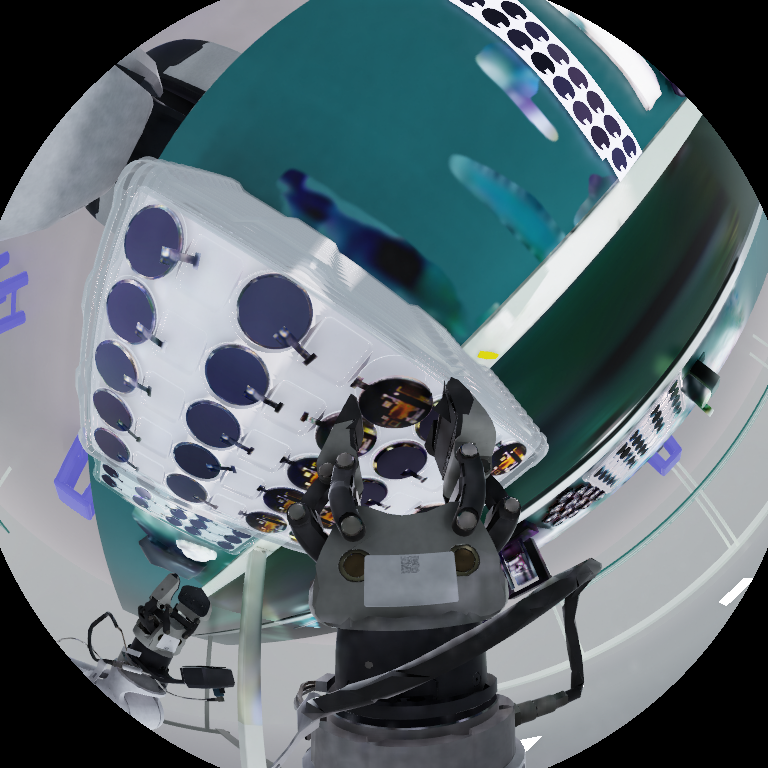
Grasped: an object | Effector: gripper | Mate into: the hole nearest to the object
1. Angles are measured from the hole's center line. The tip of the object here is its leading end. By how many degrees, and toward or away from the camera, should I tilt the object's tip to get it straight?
9 degrees, away from the camera.
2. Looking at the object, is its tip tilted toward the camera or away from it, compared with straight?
toward
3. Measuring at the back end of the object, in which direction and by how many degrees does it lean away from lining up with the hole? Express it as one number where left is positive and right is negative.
+10°
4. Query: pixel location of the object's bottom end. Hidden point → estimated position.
(395, 402)
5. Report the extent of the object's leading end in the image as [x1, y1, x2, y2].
[358, 374, 432, 425]
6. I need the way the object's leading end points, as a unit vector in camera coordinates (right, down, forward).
[-0.01, -0.69, 0.72]
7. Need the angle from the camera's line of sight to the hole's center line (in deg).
35 deg
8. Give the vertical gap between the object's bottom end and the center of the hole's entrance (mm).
15 mm
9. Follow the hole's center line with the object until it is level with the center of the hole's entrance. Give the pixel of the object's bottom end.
(391, 388)
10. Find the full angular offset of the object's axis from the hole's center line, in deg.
13 deg
